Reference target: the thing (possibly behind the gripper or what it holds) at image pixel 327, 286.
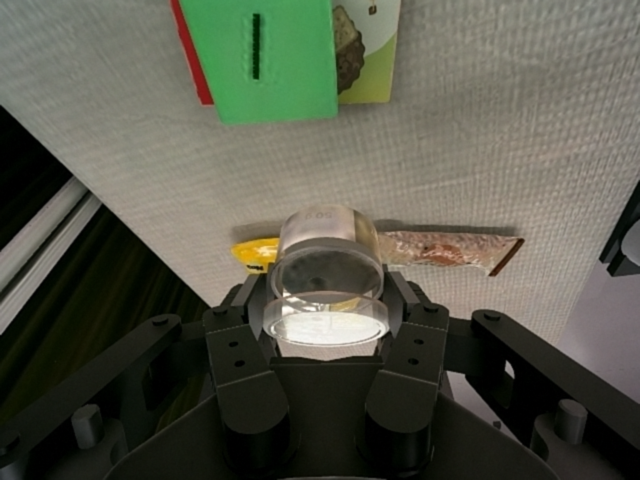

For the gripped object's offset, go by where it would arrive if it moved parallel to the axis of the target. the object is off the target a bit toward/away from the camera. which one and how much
away, 6.4 mm
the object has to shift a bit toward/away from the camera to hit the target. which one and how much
toward, 6.4 mm
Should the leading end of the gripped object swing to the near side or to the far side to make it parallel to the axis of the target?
Far side
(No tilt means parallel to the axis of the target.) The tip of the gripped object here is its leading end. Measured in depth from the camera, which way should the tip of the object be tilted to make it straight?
Away from the camera
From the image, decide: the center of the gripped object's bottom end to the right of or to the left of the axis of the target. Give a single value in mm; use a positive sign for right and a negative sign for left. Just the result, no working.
-0.6
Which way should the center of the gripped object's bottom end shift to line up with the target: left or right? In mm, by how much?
0.6 mm right
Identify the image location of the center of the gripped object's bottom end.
(326, 315)
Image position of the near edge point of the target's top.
(328, 247)
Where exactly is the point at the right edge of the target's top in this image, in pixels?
(385, 287)
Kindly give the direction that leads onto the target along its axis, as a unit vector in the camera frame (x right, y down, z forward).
[0.02, -0.72, 0.70]
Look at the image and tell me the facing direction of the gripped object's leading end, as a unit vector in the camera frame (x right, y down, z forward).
[0.01, -0.85, 0.53]
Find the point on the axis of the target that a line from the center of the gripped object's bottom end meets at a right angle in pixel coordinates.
(327, 308)
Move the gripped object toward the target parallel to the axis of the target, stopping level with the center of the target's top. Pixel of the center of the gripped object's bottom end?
(326, 294)
